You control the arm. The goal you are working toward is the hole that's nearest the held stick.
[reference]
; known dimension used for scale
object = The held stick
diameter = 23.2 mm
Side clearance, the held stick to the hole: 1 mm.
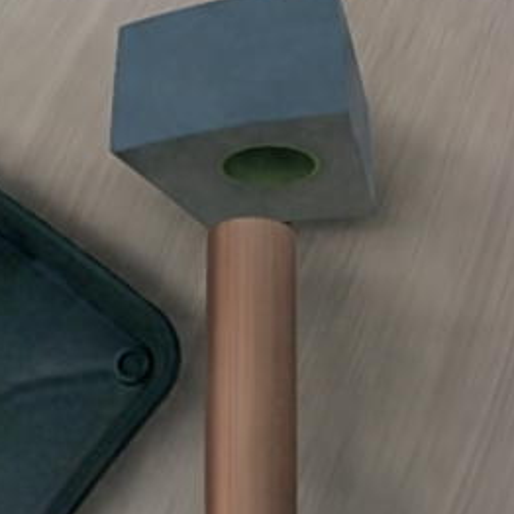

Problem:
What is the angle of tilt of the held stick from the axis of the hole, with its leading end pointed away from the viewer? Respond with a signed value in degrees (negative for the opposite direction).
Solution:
5

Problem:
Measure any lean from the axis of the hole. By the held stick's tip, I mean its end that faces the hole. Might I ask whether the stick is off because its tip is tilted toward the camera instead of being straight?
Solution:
No

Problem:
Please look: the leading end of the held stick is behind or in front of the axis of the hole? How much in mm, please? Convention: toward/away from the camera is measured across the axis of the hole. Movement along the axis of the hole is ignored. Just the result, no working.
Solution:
in front, 2 mm

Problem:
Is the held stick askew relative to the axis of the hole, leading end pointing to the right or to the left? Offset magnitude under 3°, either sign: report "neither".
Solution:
neither
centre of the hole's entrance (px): [268, 166]
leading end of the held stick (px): [251, 233]
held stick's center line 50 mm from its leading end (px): [250, 415]
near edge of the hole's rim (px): [269, 146]
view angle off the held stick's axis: 65°
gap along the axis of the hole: 22 mm
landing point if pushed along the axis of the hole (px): [250, 164]
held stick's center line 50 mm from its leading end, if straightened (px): [255, 416]
